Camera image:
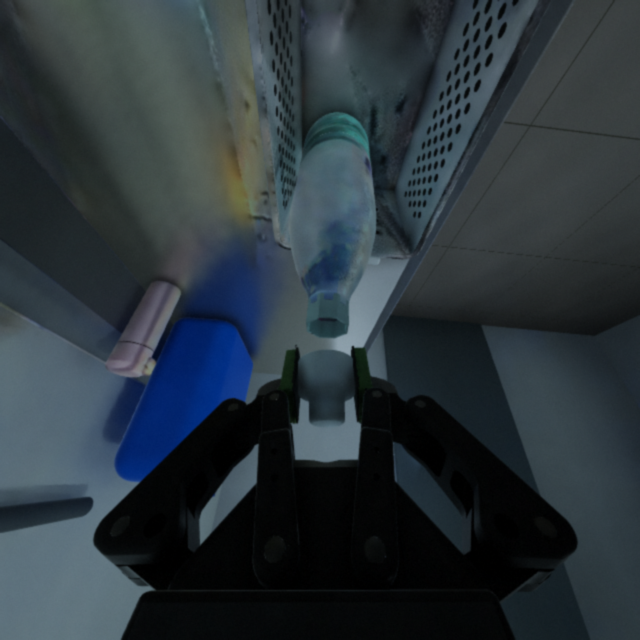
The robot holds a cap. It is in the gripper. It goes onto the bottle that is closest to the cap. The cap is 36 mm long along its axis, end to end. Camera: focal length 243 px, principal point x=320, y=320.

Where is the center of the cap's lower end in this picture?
x=326, y=362
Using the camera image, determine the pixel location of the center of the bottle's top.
x=327, y=328
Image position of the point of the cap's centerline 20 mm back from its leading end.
x=326, y=394
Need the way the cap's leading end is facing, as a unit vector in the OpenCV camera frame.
[0.00, -0.81, 0.59]
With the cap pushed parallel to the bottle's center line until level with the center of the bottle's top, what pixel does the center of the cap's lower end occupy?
x=327, y=330
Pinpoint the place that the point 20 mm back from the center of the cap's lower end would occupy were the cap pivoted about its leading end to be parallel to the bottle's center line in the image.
x=324, y=394
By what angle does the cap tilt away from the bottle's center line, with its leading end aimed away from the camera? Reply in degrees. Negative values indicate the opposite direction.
3
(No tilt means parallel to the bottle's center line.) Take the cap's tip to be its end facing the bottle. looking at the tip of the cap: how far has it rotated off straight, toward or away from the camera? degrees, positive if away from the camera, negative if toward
+3°
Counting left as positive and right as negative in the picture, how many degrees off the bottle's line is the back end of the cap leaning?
-3°
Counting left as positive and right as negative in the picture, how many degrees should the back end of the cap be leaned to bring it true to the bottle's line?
3°
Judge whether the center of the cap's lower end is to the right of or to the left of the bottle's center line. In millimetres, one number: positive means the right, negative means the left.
0.4
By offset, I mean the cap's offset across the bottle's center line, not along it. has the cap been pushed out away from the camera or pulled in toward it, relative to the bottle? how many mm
pushed out away from the camera, 3.2 mm
